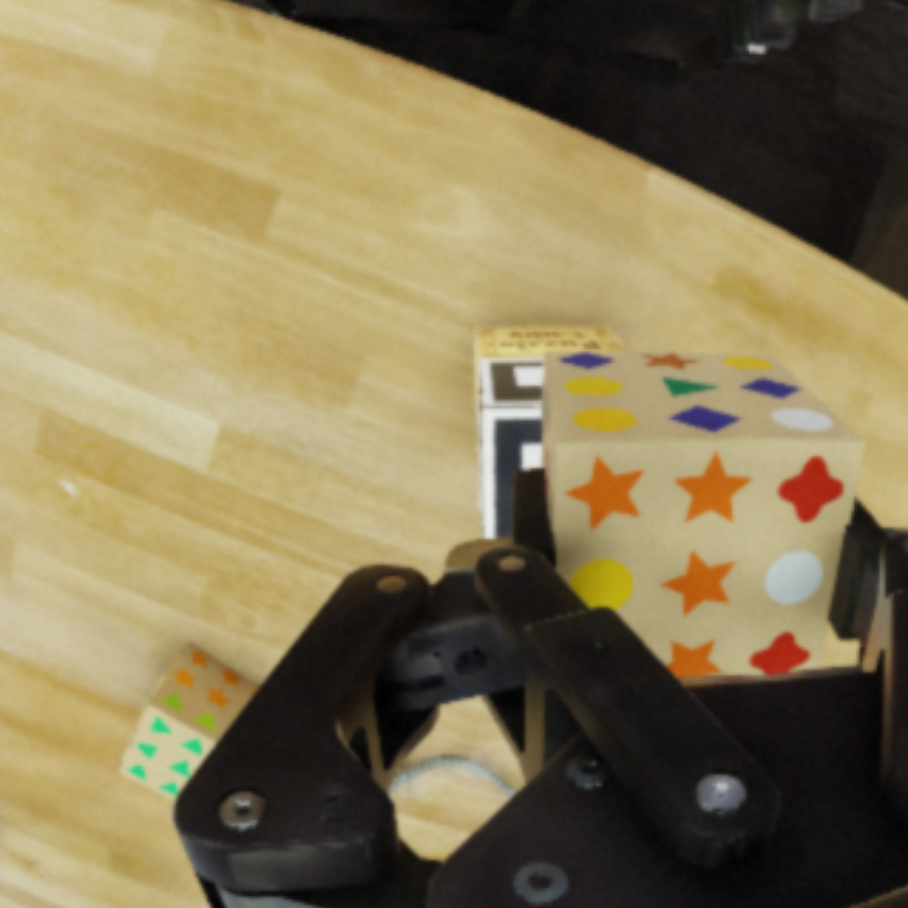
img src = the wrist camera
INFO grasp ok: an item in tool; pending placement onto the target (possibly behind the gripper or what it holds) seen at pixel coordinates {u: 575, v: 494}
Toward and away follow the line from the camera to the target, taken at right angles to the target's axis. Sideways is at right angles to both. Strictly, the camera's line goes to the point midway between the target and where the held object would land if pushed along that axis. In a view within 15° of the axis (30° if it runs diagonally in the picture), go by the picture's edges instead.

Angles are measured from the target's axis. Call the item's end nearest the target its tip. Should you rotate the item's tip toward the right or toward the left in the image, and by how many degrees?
Toward the left, 4°

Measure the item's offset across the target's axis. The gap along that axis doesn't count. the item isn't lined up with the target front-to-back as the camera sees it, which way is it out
forward, toward the camera

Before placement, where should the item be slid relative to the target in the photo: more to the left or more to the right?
It should be slid more to the left.

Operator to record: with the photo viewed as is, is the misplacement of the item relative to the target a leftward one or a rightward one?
Rightward
